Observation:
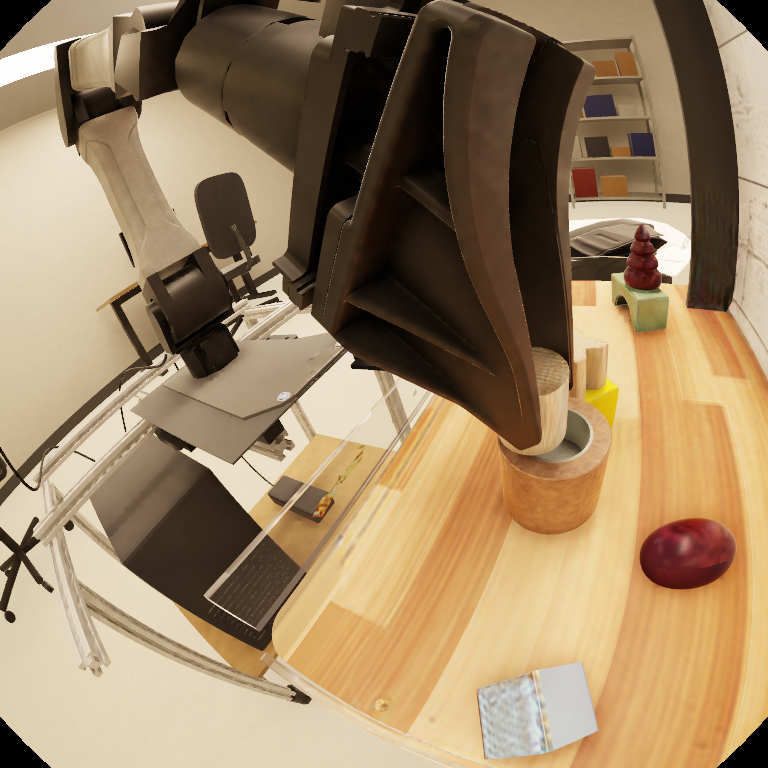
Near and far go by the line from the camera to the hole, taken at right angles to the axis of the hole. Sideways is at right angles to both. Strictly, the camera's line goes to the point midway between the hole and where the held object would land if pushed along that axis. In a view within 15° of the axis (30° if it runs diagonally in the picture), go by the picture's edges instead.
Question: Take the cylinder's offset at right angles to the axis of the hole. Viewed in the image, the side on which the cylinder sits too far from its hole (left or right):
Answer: Left

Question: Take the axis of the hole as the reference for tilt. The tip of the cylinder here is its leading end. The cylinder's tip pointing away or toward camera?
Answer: away

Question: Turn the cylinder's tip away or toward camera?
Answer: toward

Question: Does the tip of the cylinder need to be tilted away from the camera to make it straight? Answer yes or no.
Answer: no
